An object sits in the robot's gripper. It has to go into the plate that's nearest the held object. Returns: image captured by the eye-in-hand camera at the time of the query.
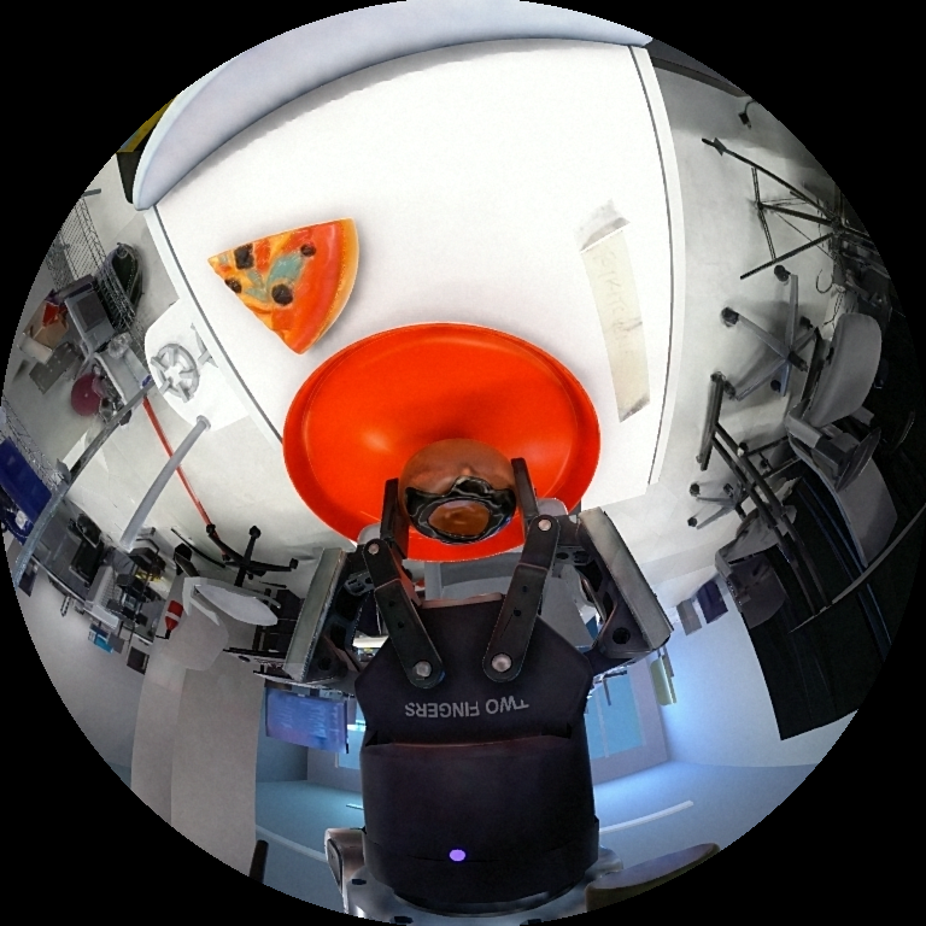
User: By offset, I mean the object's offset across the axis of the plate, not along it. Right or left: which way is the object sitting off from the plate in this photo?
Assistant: right
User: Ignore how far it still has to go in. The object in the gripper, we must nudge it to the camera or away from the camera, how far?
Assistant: Away from the camera, 9.6 mm.
